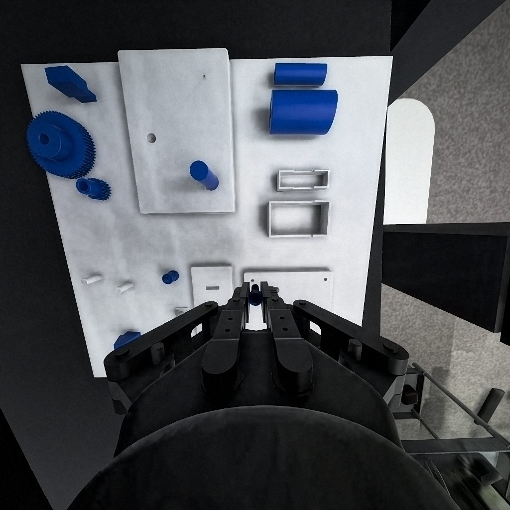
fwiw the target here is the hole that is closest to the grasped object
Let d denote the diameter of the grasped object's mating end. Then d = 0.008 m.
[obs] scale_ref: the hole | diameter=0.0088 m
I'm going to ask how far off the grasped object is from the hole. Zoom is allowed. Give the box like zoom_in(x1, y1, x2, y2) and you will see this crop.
zoom_in(200, 230, 300, 330)
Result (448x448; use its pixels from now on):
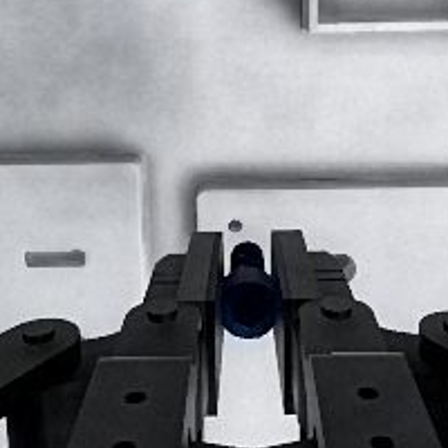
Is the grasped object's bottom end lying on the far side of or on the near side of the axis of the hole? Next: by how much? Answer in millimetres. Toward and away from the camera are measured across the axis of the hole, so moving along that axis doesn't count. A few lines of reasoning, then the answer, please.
Leading end at x=247, y=257, hole at x=339, y=269
Gap along the axis ≈ 25.8 mm
Pushed straight in, it lands at x=247, y=221
Its miss has a component of 62.3 px to the near side
Scale that way ≈ 3.41 px/mm
Offset = 62.3 / 3.41 = 18.3 mm
Answer: near side, 18.3 mm
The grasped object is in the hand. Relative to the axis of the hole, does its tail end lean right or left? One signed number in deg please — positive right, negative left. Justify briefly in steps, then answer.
Leading end at x=247, y=257
20 mm back along its center line: x=248, y=293
If it were straight, that would be at x=246, y=293
The difference has a component of 1.2 px right
At about 4.72 px/mm, that's 1.2 / 4.72 = 0.3 mm
Its tail end leans asin(0.3 / 20) = 1° that way, so its leading end points left
Answer: 1
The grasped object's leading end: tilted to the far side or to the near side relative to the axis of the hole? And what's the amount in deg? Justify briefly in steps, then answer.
Leading end at x=247, y=257
20 mm back along its center line: x=248, y=293
If it were straight, that would be at x=246, y=293
The difference has a component of 0.4 px to the far side
At about 4.43 px/mm, that's 0.4 / 4.43 = 0.1 mm
Its tail end leans asin(0.1 / 20) = 0° that way
Answer: 0°
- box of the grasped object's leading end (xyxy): [230, 241, 264, 272]
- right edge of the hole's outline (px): x=355, y=266
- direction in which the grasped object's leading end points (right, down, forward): [-0.01, -0.18, 0.98]
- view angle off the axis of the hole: 24°
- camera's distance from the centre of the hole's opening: 20.2 cm
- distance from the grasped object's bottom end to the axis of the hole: 29.4 mm
